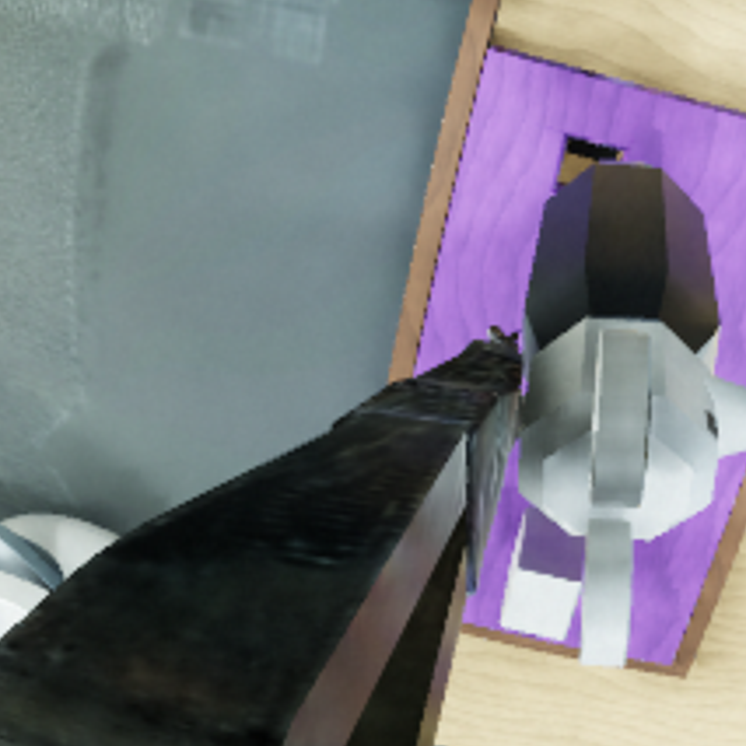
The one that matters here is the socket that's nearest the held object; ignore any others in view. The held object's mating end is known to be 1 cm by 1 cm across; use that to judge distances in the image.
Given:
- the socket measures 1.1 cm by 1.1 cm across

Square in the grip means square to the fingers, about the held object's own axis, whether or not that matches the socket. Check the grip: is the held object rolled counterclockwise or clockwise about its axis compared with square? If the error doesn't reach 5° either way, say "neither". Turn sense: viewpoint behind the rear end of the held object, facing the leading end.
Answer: neither

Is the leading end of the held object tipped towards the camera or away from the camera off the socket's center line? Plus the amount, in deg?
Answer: Towards, 8°

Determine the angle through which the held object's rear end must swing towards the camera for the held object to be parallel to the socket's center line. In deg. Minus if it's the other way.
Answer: +8

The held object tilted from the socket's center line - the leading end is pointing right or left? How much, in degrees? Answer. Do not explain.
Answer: Left, 1°

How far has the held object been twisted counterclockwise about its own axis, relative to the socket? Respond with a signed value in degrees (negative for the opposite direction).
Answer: +11

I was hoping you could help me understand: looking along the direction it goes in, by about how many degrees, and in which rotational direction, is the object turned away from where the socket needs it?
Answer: 11° counterclockwise

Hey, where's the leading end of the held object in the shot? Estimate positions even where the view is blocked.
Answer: (624, 178)

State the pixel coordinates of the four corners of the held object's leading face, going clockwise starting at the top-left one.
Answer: (604, 156), (647, 160), (643, 199), (601, 196)

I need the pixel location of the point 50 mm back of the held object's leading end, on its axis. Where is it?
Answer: (620, 318)

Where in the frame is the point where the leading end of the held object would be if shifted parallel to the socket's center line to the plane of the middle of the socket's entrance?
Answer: (624, 173)

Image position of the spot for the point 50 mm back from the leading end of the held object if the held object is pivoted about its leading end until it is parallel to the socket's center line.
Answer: (617, 273)

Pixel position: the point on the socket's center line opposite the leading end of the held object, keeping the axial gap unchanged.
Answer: (587, 176)
